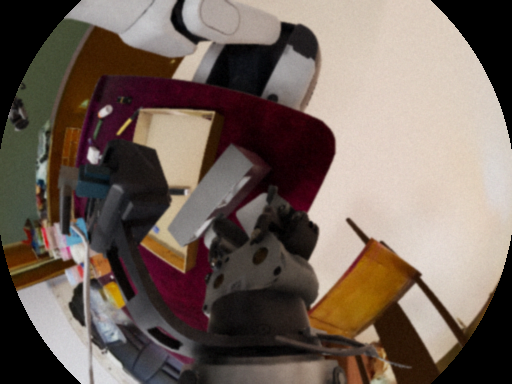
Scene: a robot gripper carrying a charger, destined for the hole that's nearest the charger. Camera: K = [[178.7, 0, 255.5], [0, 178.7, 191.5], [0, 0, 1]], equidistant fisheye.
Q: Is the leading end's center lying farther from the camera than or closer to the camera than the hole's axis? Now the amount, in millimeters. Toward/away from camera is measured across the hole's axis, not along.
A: Unclear from this view: somewhere between 13.0 mm closer and 10.0 mm farther. A closer look or another angle would help.

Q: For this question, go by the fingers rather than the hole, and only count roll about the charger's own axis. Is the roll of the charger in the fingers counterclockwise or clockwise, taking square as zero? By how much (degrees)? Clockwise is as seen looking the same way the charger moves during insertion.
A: clockwise, 16°

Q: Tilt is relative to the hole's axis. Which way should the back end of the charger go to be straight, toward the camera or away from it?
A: Away from the camera, by 10°.

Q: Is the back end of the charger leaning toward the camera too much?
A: Yes

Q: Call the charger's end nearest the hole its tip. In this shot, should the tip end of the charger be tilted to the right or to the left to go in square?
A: It should be tilted to the left.

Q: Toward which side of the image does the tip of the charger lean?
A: Right

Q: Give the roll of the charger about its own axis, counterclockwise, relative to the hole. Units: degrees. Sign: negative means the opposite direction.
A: -16

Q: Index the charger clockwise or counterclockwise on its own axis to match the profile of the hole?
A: counterclockwise
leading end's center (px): (252, 203)
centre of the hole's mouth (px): (233, 192)
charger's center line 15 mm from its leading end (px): (258, 214)
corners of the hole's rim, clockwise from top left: (242, 179), (249, 178), (226, 203), (218, 206)
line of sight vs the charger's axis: 73°
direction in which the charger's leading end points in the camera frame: [-0.53, -0.78, 0.33]
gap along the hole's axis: 26.3 mm
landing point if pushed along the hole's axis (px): (236, 188)
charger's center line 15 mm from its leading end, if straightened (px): (260, 213)
